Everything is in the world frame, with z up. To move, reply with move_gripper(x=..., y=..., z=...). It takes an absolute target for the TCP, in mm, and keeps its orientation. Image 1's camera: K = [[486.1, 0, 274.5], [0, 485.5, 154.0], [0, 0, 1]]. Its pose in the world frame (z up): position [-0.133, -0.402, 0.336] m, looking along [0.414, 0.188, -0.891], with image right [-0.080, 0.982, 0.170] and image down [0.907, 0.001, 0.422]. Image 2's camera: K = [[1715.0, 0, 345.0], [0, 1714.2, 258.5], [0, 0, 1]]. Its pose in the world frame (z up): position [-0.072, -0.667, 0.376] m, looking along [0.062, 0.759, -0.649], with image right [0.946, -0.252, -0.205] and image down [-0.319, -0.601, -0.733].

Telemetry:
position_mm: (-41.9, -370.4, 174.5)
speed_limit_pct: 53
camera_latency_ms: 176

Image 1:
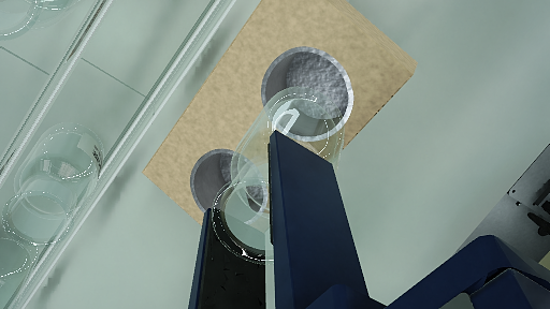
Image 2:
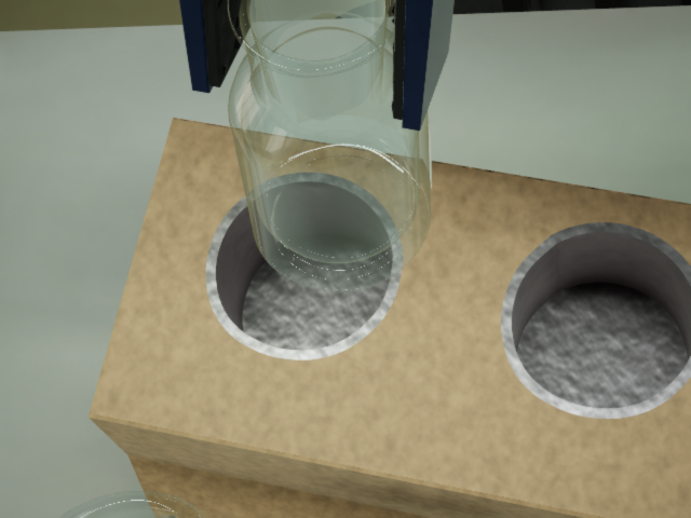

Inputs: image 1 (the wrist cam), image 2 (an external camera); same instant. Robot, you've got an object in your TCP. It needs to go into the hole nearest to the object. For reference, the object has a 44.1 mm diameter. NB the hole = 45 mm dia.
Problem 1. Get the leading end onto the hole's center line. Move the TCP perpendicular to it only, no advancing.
move_gripper(x=-55.0, y=-373.1, z=172.1)
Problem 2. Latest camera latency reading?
176 ms
